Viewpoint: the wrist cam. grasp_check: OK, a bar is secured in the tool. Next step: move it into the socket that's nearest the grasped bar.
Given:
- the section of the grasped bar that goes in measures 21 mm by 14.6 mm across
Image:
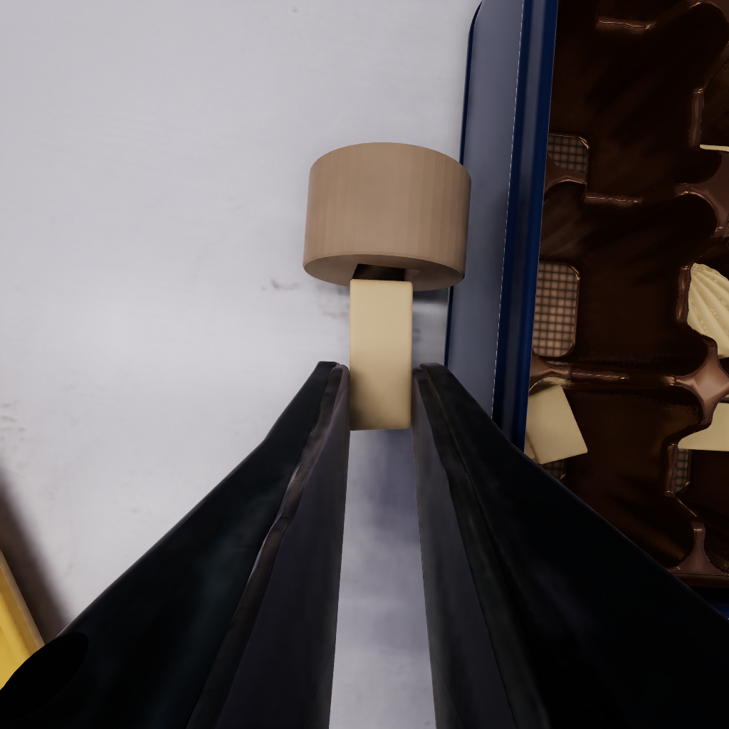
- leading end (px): (382, 284)
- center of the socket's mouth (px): (382, 276)
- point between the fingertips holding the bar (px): (382, 356)
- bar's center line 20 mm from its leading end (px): (382, 363)
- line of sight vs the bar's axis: 81°
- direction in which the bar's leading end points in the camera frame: [0.00, -1.00, -0.03]
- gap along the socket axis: 3.0 mm
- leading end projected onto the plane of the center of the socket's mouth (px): (383, 272)
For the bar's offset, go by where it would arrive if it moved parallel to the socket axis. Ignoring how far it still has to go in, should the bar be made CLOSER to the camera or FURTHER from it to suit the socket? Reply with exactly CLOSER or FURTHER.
FURTHER
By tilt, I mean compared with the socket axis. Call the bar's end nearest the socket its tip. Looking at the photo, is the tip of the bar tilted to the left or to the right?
To the left.
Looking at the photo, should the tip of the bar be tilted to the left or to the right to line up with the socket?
To the right.
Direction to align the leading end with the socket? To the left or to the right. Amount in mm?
0.0 mm
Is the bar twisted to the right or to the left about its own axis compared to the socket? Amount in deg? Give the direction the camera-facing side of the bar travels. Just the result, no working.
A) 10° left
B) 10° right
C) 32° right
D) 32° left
A
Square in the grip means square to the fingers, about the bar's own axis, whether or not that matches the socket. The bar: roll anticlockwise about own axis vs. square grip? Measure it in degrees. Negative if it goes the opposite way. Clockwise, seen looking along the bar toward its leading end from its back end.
3
